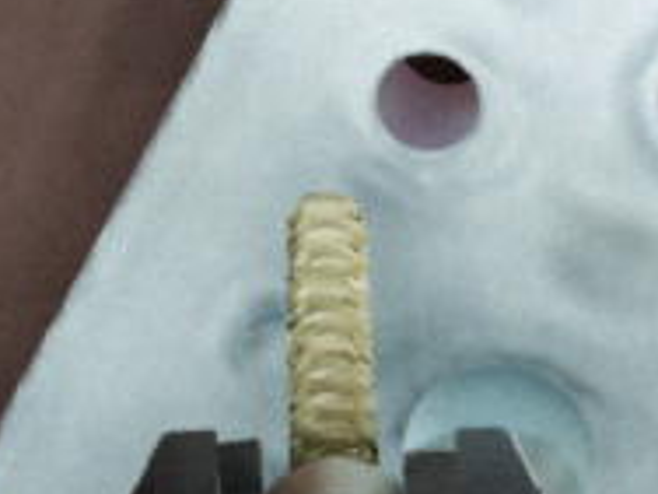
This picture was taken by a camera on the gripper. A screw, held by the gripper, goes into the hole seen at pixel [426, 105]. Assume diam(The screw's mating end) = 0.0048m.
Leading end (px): (325, 213)
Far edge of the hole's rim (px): (411, 151)
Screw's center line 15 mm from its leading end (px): (330, 351)
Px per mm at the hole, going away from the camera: 15.0
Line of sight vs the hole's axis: 22 degrees
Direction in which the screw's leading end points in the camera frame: [-0.01, -0.55, 0.84]
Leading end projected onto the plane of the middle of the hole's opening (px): (333, 191)

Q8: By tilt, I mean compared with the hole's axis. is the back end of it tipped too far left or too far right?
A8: right

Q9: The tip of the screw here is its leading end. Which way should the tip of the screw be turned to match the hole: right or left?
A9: Right

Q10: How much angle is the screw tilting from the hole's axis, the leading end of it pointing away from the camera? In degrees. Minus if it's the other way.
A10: -5

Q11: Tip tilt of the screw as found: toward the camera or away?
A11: As found, the tip is tilted 5° toward the camera.

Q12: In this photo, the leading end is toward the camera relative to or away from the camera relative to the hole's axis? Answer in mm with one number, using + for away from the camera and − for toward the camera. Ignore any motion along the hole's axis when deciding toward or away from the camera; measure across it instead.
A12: 7.6

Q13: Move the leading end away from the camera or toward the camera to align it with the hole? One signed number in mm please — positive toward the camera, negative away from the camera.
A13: 7.6
